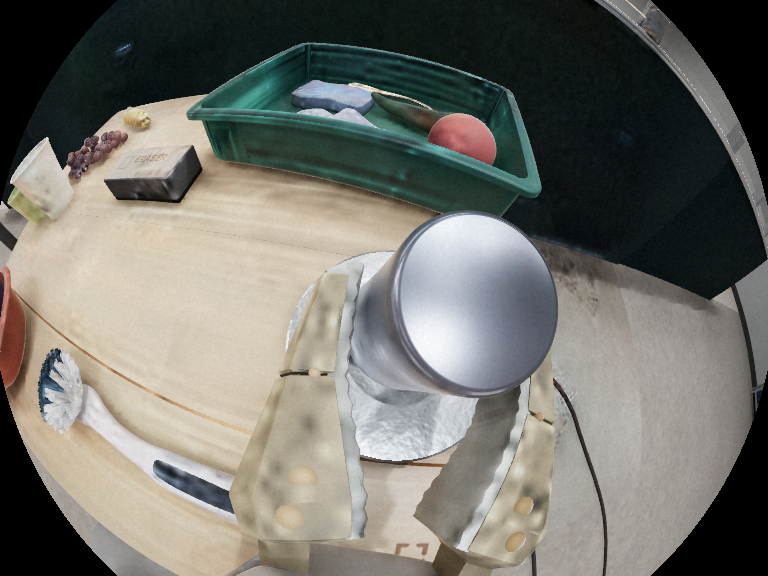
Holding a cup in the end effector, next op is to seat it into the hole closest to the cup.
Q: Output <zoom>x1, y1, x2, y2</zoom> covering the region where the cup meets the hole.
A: <zoom>230, 60, 580, 410</zoom>
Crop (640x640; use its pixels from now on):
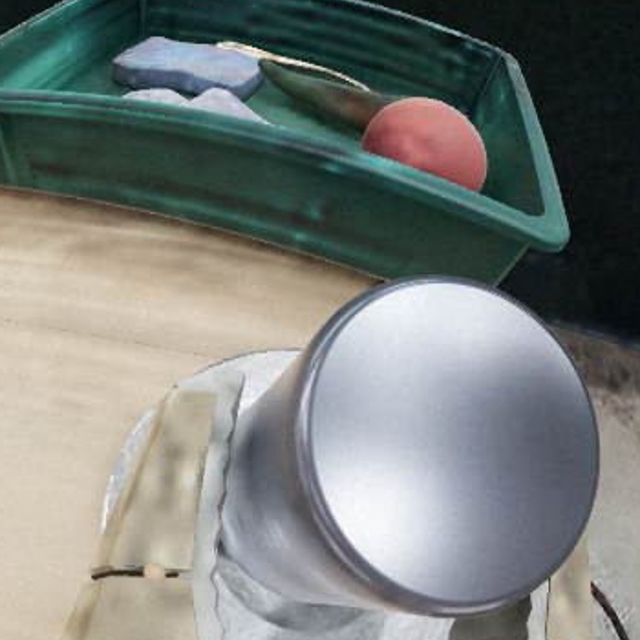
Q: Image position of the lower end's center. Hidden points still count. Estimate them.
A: [324, 491]
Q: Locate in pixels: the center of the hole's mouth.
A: [313, 525]
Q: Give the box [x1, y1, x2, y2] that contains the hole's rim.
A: [206, 428, 413, 632]
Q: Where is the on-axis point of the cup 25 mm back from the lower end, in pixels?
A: [341, 485]
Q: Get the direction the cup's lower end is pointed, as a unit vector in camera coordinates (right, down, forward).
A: [-0.11, 0.22, 0.97]
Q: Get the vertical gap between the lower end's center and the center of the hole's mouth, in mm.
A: 15.7
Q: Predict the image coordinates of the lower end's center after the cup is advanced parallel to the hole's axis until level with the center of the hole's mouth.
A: [314, 504]
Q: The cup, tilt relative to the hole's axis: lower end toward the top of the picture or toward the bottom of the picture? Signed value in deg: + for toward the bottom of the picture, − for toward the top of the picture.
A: -13
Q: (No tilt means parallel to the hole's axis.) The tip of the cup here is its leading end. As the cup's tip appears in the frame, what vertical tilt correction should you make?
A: Tip tilted down
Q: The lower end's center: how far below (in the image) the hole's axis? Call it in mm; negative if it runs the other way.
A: -8.0
